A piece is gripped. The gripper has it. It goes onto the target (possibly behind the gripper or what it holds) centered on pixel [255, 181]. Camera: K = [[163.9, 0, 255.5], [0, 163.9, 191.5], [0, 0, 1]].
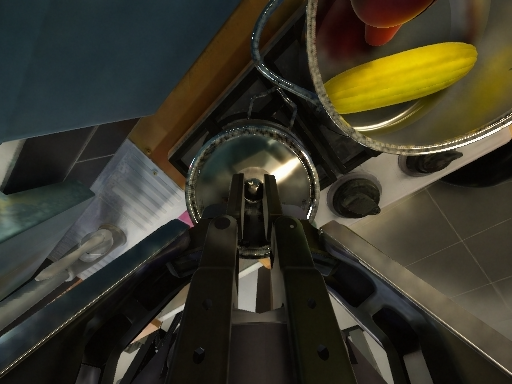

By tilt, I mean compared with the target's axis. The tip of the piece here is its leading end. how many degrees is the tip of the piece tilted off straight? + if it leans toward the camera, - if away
-26.6°
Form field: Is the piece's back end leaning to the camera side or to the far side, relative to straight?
The back end leans 26.6° to the camera side.
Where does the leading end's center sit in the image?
(252,191)
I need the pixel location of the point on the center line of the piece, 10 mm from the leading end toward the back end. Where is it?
(252,190)
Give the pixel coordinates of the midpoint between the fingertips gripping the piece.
(253,188)
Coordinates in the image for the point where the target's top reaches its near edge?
(272,121)
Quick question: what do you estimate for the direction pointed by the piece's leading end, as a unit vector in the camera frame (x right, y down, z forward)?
[-0.03, 0.04, 1.00]
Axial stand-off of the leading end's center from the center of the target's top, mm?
Can't tell exactly from this far: probably 21 to 37 mm. A closer look would settle it.
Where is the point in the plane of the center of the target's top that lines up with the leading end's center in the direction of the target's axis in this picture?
(255,180)
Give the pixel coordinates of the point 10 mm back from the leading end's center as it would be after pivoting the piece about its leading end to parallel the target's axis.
(251,197)
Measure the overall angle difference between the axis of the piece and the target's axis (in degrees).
26.6
